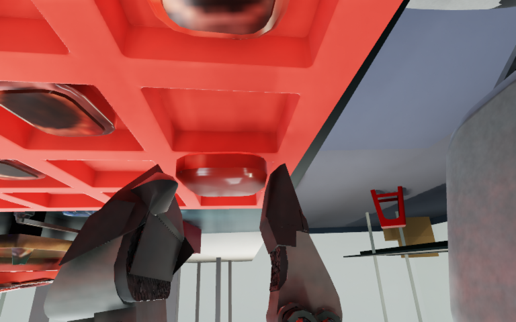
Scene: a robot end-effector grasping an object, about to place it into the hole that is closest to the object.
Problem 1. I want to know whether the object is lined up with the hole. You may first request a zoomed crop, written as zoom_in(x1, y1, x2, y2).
zoom_in(70, 0, 330, 260)
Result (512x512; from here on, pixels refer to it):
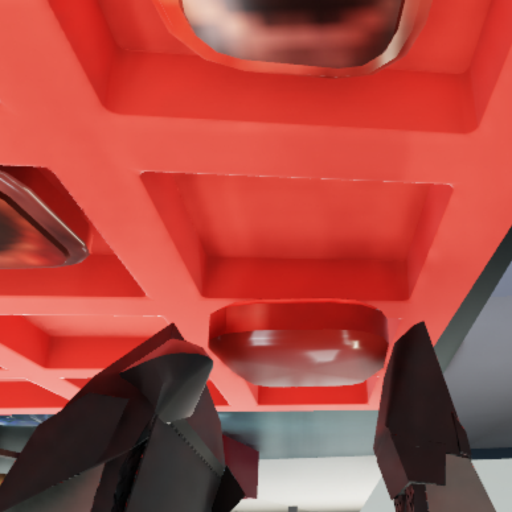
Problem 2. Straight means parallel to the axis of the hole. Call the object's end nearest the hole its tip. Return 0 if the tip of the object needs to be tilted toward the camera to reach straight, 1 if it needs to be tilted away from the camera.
1
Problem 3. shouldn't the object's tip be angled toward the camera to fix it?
no
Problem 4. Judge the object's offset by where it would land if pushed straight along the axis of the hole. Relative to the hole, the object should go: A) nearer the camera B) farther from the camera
A
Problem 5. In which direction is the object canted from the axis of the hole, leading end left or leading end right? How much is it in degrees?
0 deg
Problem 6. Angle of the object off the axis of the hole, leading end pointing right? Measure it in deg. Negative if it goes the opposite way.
0
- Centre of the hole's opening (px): (305, 253)
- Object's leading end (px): (304, 325)
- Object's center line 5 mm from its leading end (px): (303, 348)
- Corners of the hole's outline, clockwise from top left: (136, 173), (461, 181), (408, 301), (200, 301)
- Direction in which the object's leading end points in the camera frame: [-0.03, -0.95, 0.31]
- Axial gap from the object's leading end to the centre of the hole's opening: 15 mm
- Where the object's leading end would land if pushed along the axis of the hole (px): (304, 258)
